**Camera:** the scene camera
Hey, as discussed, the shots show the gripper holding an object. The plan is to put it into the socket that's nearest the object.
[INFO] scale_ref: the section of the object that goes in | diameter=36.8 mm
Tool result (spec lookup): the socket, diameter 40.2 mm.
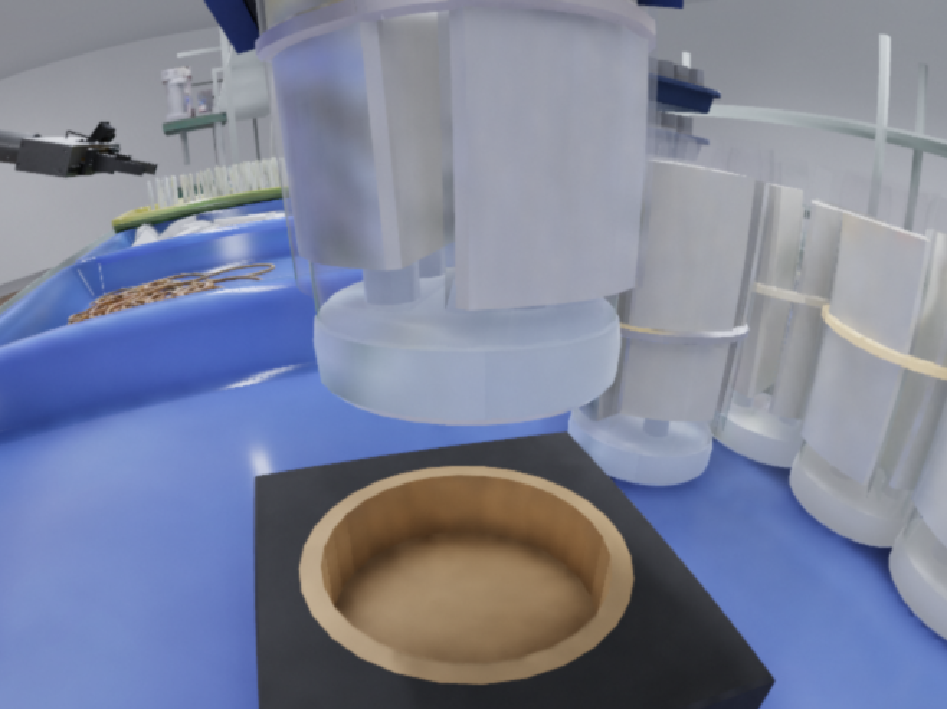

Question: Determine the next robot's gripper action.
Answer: Shift the object 0.62 cm toward the viewer. Then guide it straight in.
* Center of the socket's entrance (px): [467, 551]
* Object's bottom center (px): [467, 366]
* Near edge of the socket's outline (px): [463, 663]
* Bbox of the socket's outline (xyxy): [322, 475, 612, 663]
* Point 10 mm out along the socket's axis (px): [468, 489]
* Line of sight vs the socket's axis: 51°
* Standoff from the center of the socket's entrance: 2.43 cm
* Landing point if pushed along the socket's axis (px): [466, 524]
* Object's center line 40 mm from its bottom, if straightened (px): [460, 37]
